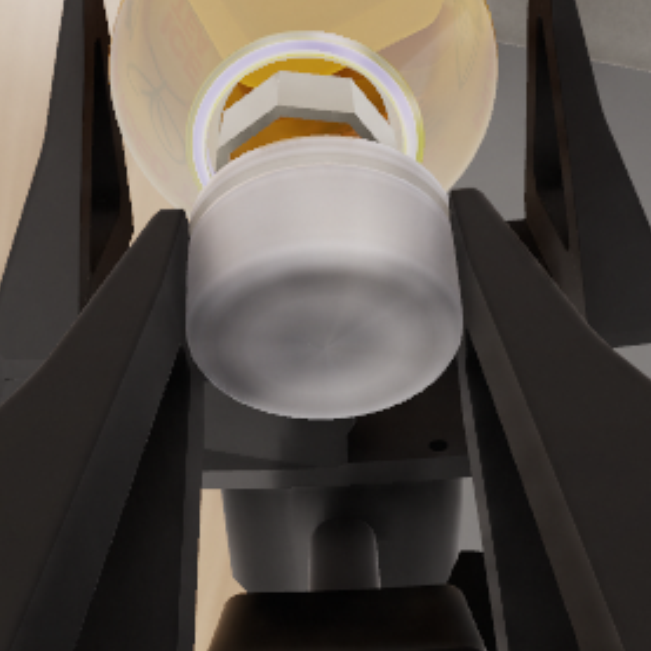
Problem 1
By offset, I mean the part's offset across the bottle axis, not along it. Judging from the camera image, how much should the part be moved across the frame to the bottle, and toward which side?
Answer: 1.8 mm toward the left
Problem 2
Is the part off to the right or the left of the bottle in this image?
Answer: The right
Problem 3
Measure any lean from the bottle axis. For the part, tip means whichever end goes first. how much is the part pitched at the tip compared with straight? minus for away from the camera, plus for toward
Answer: +17.5°
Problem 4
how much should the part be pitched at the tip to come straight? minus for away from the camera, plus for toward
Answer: -17.5°
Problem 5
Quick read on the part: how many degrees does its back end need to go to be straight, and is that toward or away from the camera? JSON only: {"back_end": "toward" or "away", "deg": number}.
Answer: {"back_end": "toward", "deg": 17.5}
